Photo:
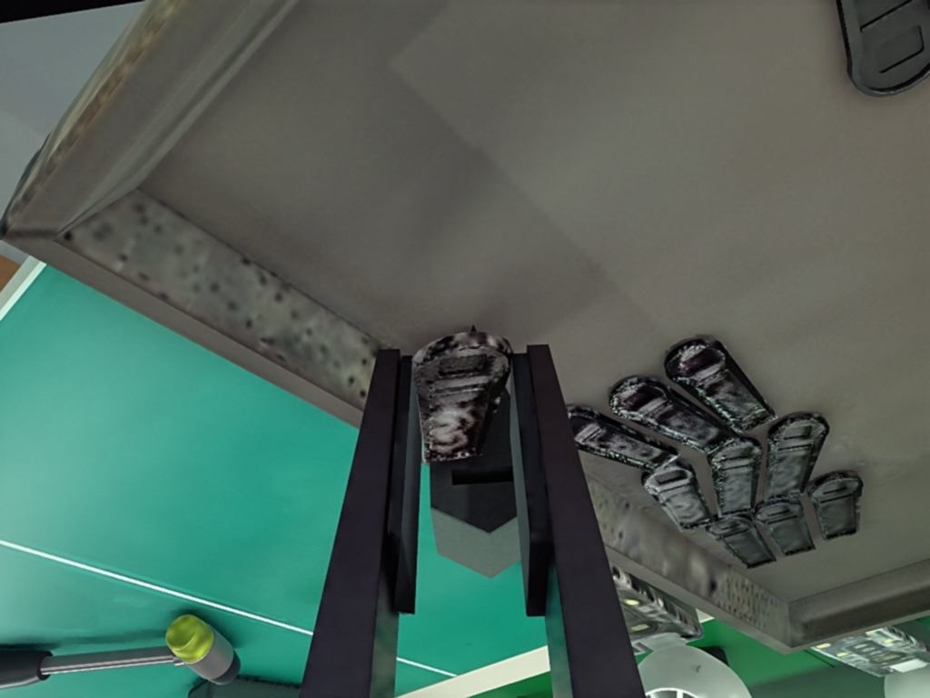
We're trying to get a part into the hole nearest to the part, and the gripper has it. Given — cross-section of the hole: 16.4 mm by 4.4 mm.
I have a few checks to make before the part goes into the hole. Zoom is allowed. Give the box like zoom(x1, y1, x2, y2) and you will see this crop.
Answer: zoom(360, 240, 630, 510)
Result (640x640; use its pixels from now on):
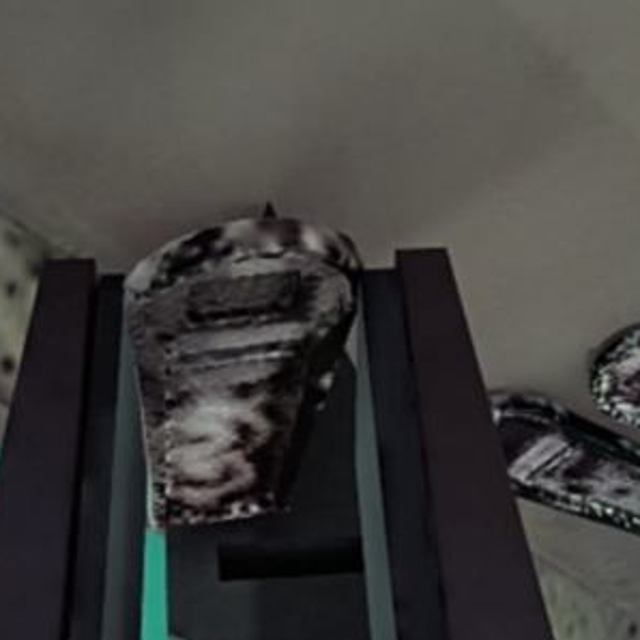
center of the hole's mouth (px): (296, 558)
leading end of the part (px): (218, 508)
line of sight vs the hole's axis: 31°
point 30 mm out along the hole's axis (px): (290, 379)
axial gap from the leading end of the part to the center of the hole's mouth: 2.1 mm
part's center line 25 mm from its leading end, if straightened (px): (203, 358)
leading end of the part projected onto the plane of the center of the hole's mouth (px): (219, 519)
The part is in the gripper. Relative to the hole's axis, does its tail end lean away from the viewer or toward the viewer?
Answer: toward
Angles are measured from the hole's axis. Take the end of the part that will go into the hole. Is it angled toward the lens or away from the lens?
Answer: Away from the lens
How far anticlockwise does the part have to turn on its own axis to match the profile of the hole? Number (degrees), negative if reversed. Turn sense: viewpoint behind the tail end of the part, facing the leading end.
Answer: -8
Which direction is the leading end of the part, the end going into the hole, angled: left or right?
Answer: left
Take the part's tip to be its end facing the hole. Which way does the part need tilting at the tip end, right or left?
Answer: Right
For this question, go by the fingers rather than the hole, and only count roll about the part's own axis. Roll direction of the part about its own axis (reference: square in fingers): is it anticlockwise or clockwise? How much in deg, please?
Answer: 9° anticlockwise
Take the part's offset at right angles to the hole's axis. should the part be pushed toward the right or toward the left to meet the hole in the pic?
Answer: toward the right
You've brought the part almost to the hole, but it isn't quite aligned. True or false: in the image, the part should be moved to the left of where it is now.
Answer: False
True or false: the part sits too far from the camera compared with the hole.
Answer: True
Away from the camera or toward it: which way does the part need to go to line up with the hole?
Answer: toward
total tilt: 13°
